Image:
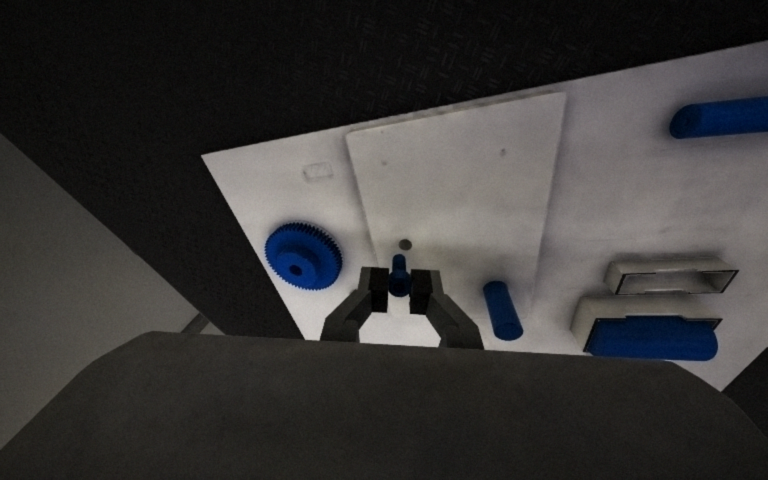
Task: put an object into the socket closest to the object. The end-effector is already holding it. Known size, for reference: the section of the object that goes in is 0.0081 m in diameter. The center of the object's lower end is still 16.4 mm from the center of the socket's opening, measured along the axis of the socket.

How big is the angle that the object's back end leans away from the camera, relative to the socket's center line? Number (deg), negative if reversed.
-6.7
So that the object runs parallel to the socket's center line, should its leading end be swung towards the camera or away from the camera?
towards
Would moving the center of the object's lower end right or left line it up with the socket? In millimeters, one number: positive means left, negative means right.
-2.4
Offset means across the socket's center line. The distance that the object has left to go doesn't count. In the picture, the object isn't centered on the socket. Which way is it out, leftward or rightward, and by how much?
Leftward, 2.4 mm
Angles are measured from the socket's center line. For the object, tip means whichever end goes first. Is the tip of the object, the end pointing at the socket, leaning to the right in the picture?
No
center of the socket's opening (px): (405, 245)
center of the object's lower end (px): (398, 259)
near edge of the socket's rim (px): (406, 239)
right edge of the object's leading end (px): (405, 260)
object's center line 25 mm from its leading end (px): (399, 284)
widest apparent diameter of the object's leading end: 13 px
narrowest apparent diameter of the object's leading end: 11 px
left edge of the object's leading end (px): (392, 258)
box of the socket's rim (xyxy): [398, 239, 411, 250]
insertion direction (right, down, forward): [0.16, -0.54, 0.83]
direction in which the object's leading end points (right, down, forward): [0.04, -0.45, 0.89]
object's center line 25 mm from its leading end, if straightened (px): (393, 287)
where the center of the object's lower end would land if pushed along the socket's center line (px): (401, 245)
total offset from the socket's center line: 2.4 mm
